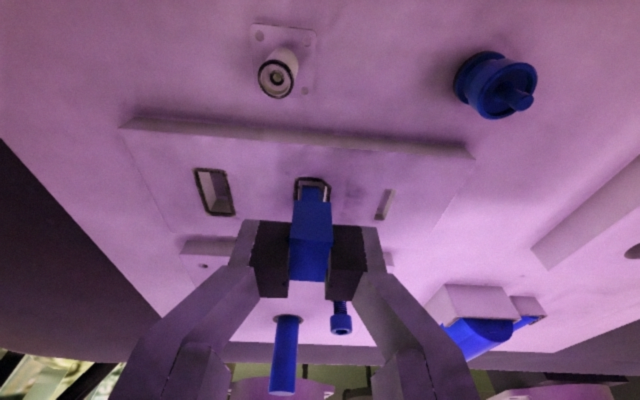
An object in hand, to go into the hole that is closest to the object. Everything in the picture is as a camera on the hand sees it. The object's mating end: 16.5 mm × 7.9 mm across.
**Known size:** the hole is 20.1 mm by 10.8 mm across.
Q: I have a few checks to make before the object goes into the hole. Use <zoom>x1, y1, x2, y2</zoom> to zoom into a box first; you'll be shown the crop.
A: <zoom>220, 150, 350, 280</zoom>
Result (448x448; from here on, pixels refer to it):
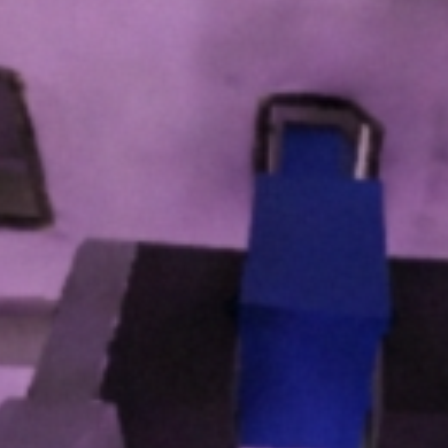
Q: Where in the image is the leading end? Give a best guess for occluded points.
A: [314, 181]
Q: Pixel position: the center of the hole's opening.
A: [315, 178]
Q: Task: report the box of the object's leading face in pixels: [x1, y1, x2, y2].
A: [275, 121, 355, 233]
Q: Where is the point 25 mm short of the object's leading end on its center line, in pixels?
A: [305, 376]
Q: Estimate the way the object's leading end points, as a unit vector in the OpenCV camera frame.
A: [0.00, -0.67, 0.74]
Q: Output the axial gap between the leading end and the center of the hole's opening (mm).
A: 2.4 mm
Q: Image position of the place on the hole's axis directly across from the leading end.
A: [314, 193]
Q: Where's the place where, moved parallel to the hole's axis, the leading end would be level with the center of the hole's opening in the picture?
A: [315, 166]
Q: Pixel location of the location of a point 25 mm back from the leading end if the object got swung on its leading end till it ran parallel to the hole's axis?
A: [304, 377]
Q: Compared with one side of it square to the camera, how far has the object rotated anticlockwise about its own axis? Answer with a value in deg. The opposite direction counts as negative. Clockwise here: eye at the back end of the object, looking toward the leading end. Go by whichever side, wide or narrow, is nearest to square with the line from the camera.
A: -2
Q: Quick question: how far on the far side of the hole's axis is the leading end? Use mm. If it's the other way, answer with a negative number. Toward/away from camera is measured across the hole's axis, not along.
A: -1.8
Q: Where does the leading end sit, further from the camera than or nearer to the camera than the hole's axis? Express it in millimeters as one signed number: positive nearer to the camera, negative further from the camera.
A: 1.8
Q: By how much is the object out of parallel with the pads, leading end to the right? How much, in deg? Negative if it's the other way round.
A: 0
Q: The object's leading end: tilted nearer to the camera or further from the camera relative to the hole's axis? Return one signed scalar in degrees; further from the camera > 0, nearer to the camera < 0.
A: 0
